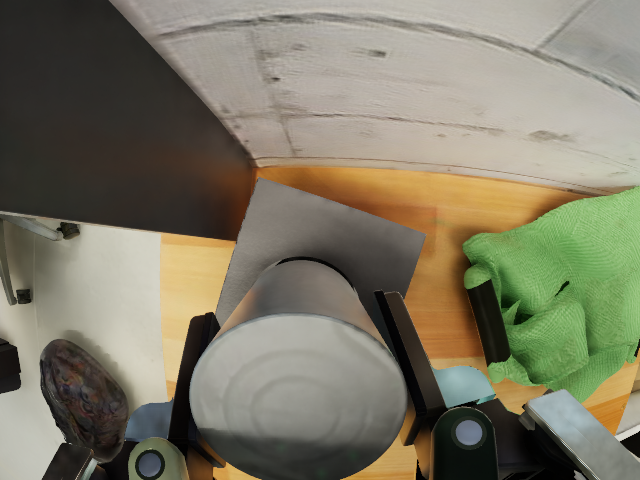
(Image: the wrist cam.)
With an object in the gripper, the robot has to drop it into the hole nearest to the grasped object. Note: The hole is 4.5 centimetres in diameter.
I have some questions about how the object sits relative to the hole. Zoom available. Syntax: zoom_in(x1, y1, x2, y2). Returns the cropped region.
zoom_in(180, 180, 450, 450)
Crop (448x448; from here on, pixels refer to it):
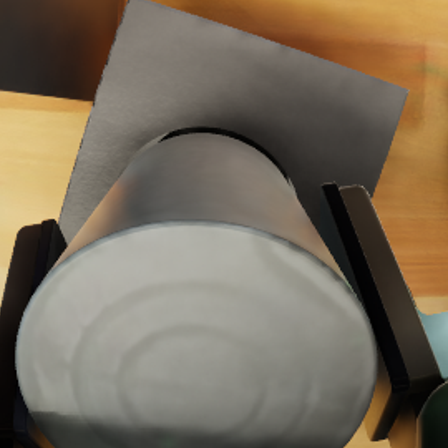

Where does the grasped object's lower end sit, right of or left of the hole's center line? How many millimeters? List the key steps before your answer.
Leading end at [202, 227], hole at [202, 223]
Gap along the axis ≈ 3.5 mm
Pushed straight in, it lands at [203, 223]
Its miss has a component of 0.6 px right
Scale that way ≈ 4.34 px/mm
Offset = 0.6 / 4.34 = 0.1 mm
Final answer: right, 0.1 mm

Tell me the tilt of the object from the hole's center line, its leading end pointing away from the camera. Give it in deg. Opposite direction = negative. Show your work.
If it were straight, the object would be seen about 16° from end-on
It's seen about 19° from end-on
Its rear end leans 19 - 16 = 3° farther from the camera, so its leading end points closer to the camera
Final answer: -3

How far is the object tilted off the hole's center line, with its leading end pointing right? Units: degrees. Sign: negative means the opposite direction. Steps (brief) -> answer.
Leading end at [202, 227]
50 mm back along its center line: [197, 344]
If it were straight, that would be at [167, 321]
The difference has a component of 36.2 px right
At about 7.56 px/mm, that's 36.2 / 7.56 = 4.8 mm
Its rear end leans asin(4.8 / 50) = 6° that way, so its leading end points left
Final answer: -6
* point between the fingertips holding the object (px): [195, 239]
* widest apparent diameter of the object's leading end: 190 px
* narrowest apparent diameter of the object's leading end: 177 px
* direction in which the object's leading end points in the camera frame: [-0.04, -0.08, 1.00]
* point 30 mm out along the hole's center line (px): [187, 265]
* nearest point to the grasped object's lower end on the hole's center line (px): [201, 227]
